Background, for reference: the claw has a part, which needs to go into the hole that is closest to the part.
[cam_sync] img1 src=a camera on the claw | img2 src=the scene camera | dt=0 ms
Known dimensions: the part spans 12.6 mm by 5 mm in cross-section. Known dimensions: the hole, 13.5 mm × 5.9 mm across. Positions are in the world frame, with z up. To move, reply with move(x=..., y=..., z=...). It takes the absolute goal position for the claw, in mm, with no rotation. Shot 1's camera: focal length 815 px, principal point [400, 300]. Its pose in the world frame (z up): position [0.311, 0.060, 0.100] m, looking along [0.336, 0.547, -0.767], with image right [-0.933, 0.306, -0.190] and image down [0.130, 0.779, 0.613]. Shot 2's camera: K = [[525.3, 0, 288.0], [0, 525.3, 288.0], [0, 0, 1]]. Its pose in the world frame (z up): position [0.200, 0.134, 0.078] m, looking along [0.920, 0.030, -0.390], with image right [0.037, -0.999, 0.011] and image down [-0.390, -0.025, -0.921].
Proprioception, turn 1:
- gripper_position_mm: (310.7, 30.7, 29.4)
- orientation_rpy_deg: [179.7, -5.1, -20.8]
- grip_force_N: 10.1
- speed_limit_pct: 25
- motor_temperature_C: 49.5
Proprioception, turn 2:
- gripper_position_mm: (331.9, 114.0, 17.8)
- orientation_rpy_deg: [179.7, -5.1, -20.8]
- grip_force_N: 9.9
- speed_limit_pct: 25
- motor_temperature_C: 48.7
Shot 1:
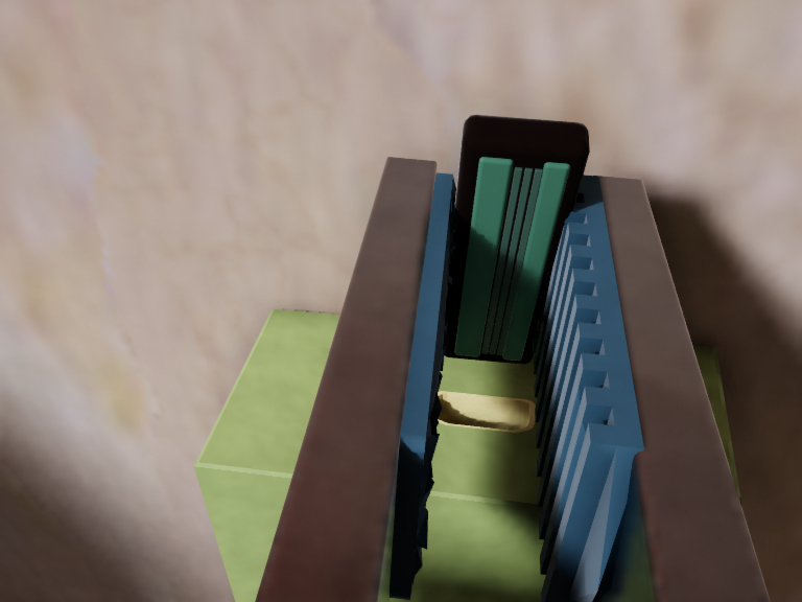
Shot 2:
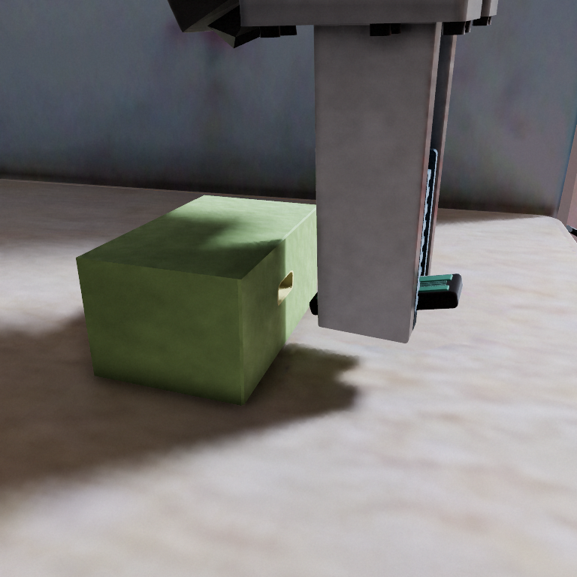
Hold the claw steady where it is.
move(x=331.9, y=114.0, z=17.8)

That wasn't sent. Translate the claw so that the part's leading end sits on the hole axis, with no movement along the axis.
move(x=332.1, y=114.0, z=20.4)
